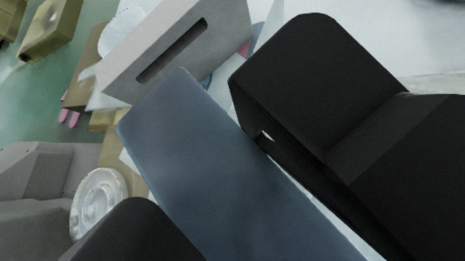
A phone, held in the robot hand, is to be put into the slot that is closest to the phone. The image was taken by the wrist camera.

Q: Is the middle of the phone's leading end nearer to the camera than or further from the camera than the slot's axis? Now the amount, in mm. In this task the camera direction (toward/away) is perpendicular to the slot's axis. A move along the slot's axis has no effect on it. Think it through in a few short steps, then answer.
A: Leading end at [147, 95], slot at [171, 53]
Gap along the axis ≈ 20.5 mm
Pushed straight in, it lands at [138, 79]
Its miss has a component of 6.5 px further from the camera
Scale that way ≈ 0.94 px/mm
Offset = 6.5 / 0.94 = 6.9 mm
Answer: 6.9 mm further
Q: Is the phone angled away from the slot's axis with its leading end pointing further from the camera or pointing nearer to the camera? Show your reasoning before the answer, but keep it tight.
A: If it were straight, the phone would be seen about 48° from end-on
It's seen about 58° from end-on
Its rear end leans 58 - 48 = 10° further from the camera, so its leading end points nearer to the camera
Answer: nearer
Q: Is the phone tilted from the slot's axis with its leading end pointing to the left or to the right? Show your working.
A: Leading end at [147, 95]
50 mm back along its center line: [186, 147]
If it were straight, that would be at [174, 150]
The difference has a component of 10.3 px to the right
At about 1.6 px/mm, that's 10.3 / 1.6 = 6.4 mm
Its rear end leans asin(6.4 / 50) = 7° that way, so its leading end points to the left
Answer: left
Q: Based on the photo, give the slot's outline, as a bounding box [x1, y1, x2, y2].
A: [133, 15, 209, 85]
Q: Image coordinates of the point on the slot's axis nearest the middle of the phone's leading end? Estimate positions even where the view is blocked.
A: [182, 67]
